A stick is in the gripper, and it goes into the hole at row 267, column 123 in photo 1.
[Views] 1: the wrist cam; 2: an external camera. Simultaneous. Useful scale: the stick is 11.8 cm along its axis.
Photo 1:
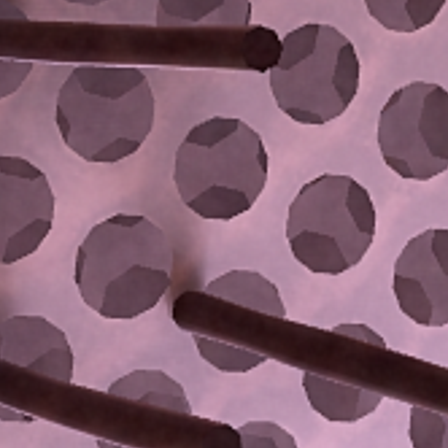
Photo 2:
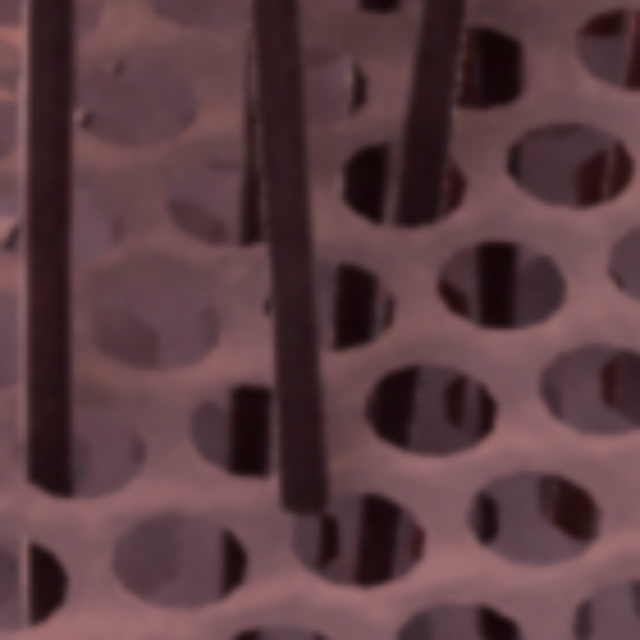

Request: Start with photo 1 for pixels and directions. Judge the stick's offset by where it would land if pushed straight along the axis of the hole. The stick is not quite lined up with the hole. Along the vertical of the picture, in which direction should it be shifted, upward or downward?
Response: Upward

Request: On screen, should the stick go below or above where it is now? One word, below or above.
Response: above

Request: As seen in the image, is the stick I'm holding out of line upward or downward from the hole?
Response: downward

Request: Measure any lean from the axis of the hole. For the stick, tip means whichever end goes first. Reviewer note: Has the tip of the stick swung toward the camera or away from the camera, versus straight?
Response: The tip has swung 7° away from the camera.

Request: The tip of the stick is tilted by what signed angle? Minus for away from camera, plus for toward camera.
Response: -7°

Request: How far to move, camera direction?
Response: 6.4 mm toward the camera.

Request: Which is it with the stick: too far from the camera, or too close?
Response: Too far from the camera, 6.4 mm.

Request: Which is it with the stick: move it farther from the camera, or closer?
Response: Move it closer to the camera, 6.4 mm.
